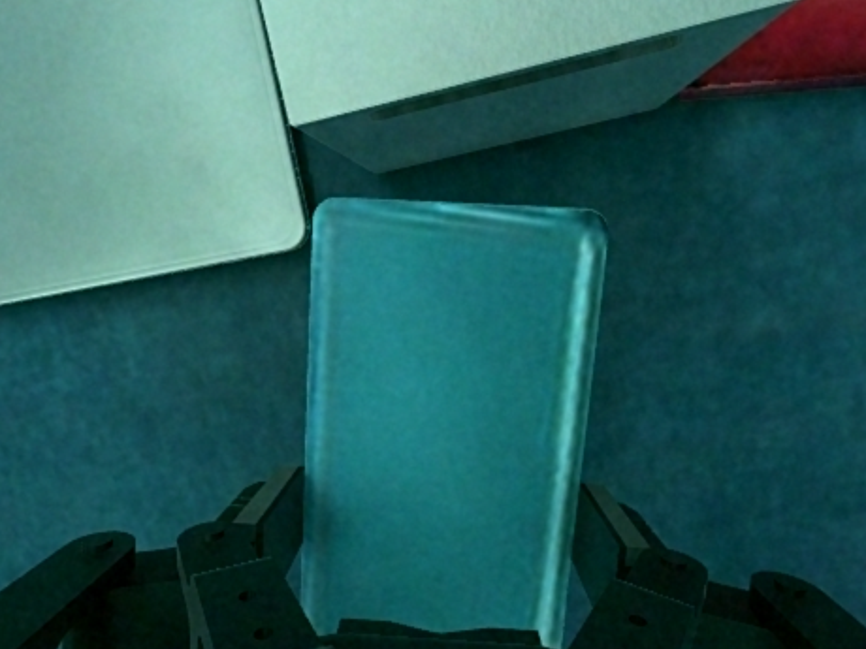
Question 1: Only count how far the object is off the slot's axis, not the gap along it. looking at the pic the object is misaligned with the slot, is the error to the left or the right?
to the left
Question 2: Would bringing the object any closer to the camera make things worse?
Yes
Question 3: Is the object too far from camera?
No
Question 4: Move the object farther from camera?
Yes
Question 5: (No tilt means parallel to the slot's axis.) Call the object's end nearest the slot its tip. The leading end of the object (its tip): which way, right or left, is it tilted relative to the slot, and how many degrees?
Right, 13°
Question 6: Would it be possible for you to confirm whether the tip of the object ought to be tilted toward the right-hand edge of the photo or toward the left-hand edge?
It ought to be tilted toward the left-hand edge.
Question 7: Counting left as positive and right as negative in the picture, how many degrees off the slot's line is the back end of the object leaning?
13°
